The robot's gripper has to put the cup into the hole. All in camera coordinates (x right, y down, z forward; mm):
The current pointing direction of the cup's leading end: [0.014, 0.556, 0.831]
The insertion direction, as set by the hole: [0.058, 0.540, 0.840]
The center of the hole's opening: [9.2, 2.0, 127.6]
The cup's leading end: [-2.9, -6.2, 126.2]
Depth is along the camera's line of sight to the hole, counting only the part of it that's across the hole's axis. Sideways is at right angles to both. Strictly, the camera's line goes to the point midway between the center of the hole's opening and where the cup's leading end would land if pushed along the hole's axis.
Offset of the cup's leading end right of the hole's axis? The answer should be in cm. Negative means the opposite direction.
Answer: -1.2
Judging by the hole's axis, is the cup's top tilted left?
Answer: no
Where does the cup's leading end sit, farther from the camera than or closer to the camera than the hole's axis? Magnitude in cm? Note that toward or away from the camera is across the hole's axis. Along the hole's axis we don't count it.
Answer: farther, 0.7 cm
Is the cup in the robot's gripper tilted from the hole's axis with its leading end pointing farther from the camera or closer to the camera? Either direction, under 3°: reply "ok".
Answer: ok
